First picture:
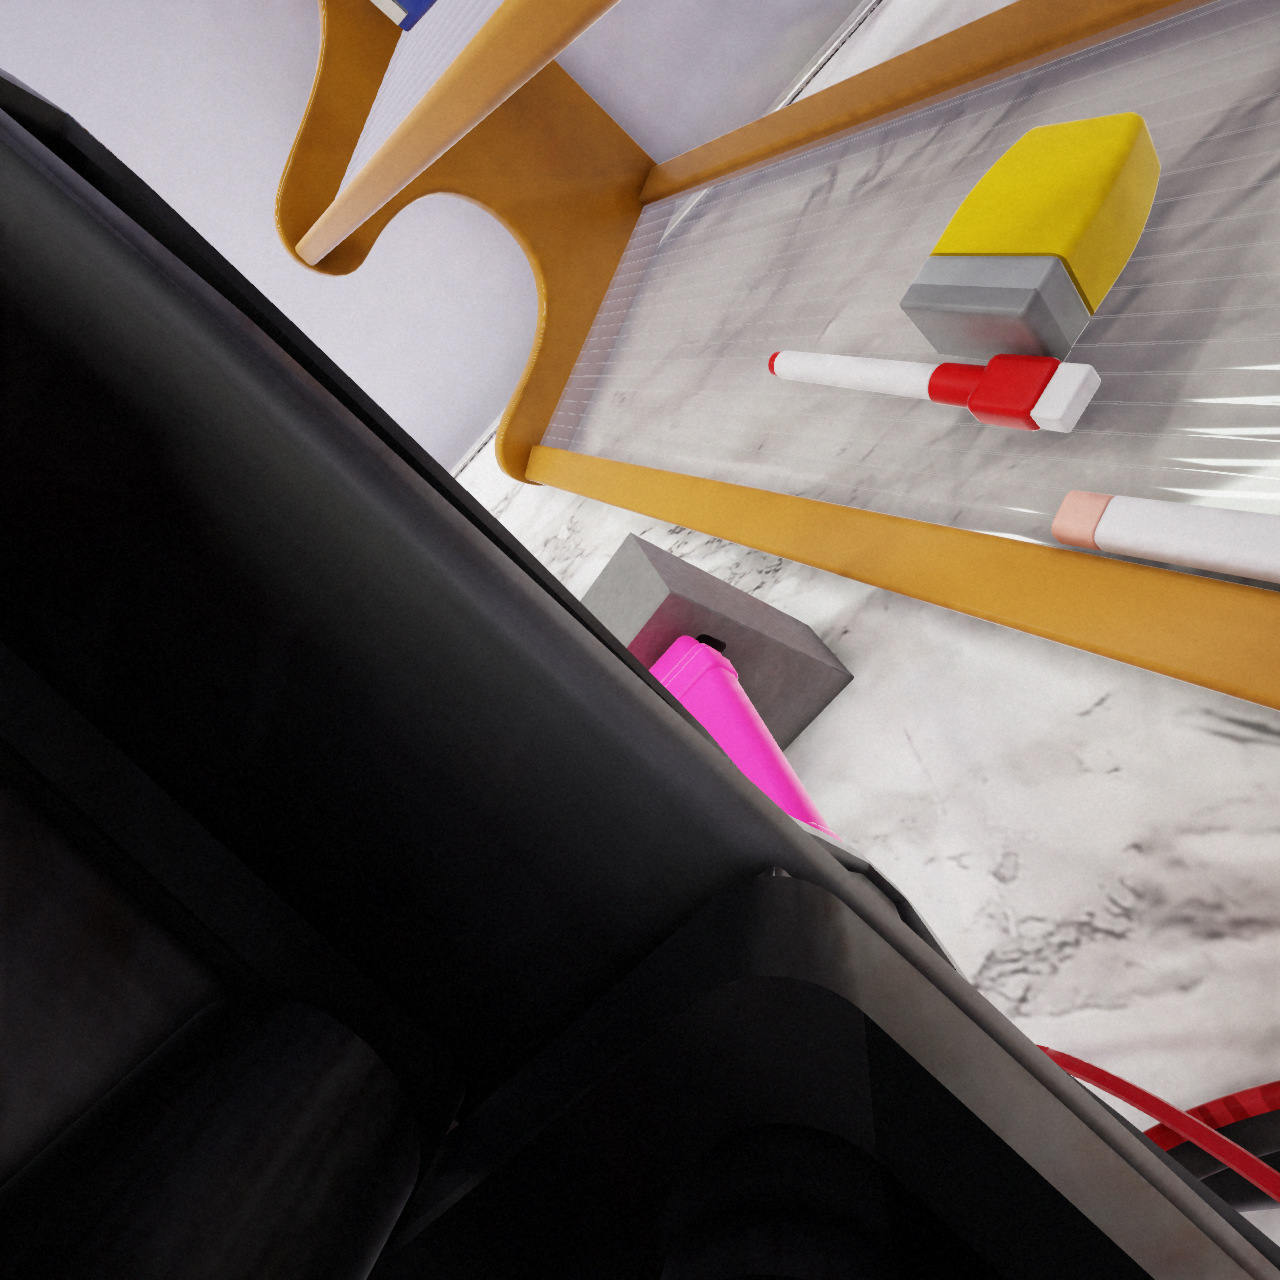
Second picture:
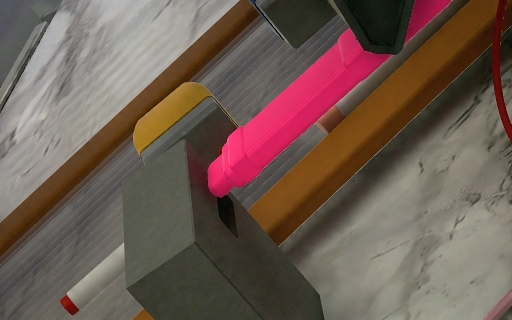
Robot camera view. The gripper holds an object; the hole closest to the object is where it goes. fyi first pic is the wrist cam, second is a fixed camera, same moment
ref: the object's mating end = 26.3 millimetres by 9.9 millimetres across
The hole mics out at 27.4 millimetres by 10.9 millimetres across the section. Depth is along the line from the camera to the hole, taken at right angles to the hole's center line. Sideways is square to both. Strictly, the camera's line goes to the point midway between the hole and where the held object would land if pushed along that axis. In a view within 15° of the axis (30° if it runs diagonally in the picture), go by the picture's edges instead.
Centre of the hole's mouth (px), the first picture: (683, 675)
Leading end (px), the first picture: (667, 660)
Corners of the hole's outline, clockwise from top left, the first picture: (701, 632), (728, 644), (667, 715), (639, 706)
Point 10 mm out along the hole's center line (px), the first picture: (699, 700)
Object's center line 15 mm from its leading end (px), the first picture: (685, 696)
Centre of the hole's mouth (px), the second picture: (226, 209)
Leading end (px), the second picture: (212, 184)
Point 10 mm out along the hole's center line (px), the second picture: (249, 194)
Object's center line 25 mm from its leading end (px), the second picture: (264, 138)
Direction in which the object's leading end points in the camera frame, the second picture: [-0.72, 0.64, 0.26]
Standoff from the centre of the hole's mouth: 1.1 mm
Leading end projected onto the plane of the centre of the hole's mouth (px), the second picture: (209, 186)
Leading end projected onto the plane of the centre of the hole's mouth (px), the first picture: (665, 657)

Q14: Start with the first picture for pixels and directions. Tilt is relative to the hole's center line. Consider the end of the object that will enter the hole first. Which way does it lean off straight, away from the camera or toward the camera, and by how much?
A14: Away from the camera, 7.0°

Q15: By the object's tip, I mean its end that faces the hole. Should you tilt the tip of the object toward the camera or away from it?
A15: toward

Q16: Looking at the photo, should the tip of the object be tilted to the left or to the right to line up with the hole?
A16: To the left.

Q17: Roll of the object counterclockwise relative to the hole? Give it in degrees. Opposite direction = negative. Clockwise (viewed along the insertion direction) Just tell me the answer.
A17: -4.4

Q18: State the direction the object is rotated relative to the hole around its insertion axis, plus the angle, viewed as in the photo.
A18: clockwise, 4.4°

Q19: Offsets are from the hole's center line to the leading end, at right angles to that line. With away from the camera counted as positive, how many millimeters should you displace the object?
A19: 9.9 mm
